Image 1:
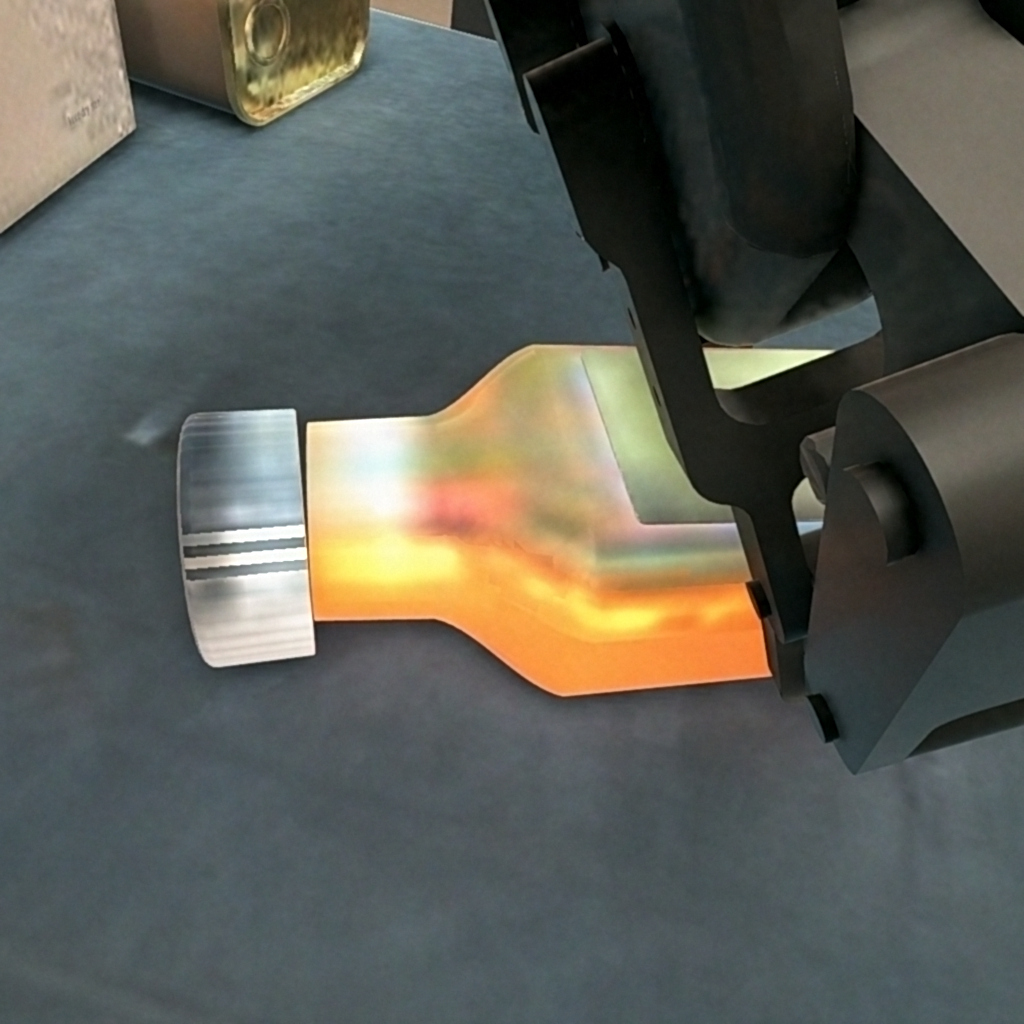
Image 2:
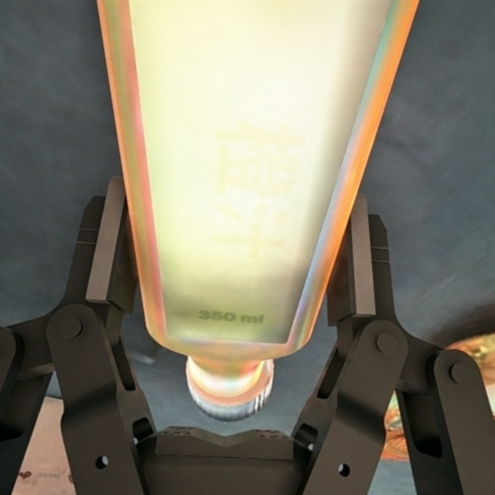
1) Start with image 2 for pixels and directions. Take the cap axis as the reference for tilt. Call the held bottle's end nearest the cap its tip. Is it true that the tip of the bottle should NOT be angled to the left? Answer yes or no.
yes

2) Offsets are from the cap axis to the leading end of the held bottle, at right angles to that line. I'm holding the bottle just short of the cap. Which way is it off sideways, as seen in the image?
Left.

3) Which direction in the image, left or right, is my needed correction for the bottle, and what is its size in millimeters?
Right, 1.9 mm
